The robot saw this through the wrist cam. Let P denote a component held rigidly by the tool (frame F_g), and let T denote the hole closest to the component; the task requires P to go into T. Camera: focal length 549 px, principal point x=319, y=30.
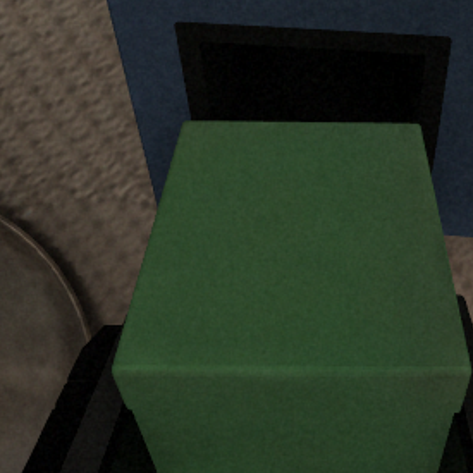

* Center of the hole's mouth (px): x=312, y=132
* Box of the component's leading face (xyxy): [182, 118, 422, 265]
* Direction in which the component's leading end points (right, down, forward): [0.02, -0.55, 0.84]
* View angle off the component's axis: 50.3°
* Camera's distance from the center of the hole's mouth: 13.9 cm
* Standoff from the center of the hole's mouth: 15 mm
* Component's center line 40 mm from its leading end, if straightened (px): x=277, y=384
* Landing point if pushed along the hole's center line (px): x=311, y=152

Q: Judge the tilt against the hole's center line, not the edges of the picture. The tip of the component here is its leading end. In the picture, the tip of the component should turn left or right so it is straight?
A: right

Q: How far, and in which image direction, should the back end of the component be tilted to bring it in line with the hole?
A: 4.4° to the left

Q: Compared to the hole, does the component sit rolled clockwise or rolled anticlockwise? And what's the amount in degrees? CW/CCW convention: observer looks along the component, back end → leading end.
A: Anticlockwise, 0.4°

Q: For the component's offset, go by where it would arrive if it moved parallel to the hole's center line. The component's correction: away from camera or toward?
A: Toward the camera.

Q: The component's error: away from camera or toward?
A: Away from the camera.

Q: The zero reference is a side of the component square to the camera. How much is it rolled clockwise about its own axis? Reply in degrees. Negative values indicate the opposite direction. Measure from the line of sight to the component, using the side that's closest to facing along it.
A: -3.2
